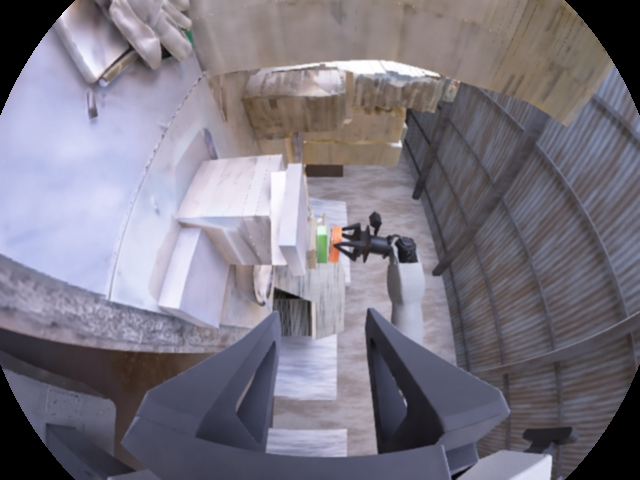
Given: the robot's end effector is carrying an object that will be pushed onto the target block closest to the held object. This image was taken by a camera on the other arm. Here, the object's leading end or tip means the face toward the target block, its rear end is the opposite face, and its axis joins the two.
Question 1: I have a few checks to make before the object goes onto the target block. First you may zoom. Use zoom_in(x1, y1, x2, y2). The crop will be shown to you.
zoom_in(280, 180, 380, 280)
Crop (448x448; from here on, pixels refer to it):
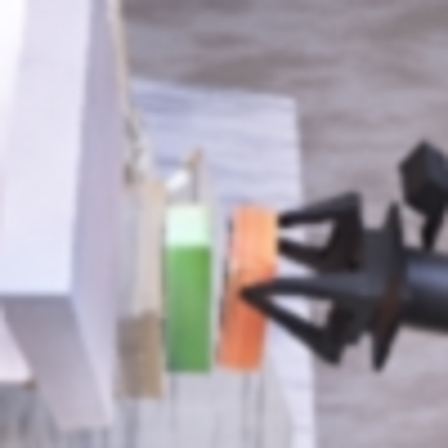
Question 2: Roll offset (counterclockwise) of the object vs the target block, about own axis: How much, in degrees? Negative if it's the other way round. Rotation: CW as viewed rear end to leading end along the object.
13
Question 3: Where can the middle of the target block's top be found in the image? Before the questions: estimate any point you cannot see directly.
(211,288)
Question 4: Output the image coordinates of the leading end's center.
(223,286)
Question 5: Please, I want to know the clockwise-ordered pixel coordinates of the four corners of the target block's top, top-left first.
(211,203), (212,243), (211,374), (211,327)
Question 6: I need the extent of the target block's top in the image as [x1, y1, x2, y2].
[211, 203, 212, 374]
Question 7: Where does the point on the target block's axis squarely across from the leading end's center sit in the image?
(224,288)
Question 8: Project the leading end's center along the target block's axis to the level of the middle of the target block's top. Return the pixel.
(211,286)
